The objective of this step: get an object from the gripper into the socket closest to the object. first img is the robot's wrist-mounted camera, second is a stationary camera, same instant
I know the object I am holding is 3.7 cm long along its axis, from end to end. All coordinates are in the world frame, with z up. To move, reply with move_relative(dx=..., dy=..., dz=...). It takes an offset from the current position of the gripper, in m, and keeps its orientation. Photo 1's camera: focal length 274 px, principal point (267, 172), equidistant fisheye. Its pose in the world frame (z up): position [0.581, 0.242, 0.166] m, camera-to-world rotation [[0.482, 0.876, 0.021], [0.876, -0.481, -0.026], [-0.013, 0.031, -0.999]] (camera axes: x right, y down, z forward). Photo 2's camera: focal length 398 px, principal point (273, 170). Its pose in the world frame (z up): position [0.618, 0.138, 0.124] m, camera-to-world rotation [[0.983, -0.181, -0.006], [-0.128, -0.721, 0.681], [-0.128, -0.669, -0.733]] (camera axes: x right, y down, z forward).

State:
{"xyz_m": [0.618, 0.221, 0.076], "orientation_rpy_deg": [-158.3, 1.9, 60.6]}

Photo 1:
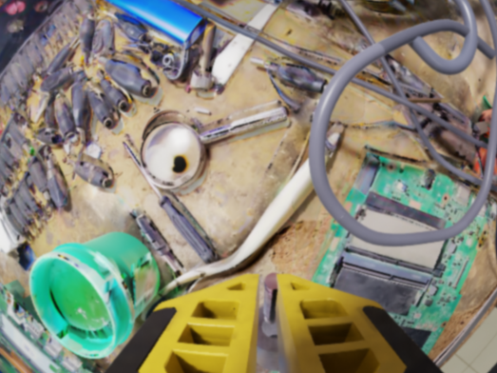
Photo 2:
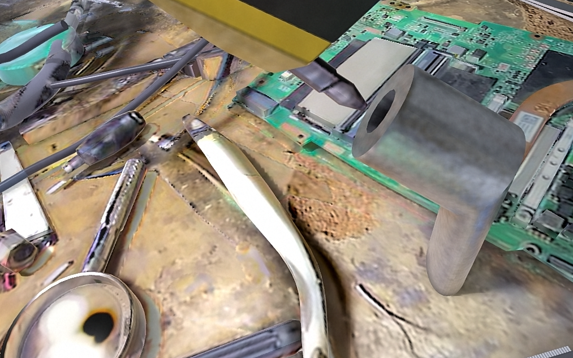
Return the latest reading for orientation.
[-158.3, 1.9, 60.6]
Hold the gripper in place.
move_relative(dx=0.000, dy=0.000, dz=0.000)
